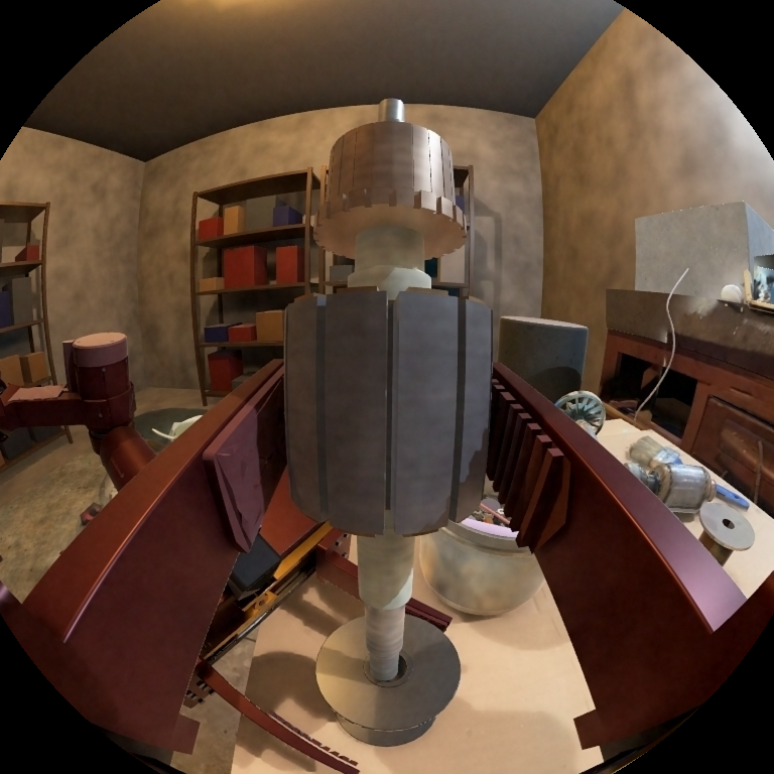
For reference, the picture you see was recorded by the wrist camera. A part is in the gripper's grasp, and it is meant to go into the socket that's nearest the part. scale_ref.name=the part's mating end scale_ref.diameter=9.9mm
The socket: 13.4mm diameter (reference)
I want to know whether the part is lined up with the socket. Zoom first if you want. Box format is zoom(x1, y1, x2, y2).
zoom(330, 610, 440, 720)
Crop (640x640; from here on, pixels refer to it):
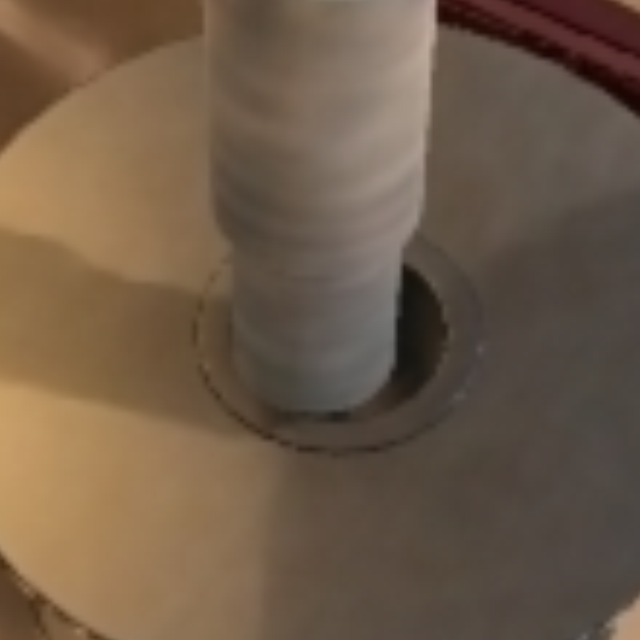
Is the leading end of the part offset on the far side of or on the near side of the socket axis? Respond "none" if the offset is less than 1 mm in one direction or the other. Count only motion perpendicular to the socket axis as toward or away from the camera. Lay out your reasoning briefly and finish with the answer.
Lower end at (314, 361), socket at (339, 330)
Gap along the axis ≈ 2.9 mm
Pushed straight in, it lands at (313, 375)
Its miss has a component of 44.9 px to the near side
Scale that way ≈ 12.72 px/mm
Offset = 44.9 / 12.72 = 3.5 mm
Answer: near side
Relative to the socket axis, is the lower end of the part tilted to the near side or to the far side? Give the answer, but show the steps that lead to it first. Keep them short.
Lower end at (314, 361)
30 mm back along its center line: (318, 85)
If it were straight, that would be at (316, 179)
The difference has a component of 99.2 px to the far side
At about 15.46 px/mm, that's 99.2 / 15.46 = 6.4 mm
Its top leans asin(6.4 / 30) = 12° that way, so its lower end points to the near side
Answer: near side
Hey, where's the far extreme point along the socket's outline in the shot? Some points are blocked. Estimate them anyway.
(341, 245)
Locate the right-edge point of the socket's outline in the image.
(445, 331)
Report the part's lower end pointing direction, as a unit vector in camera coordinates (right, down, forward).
[-0.01, 1.00, 0.08]
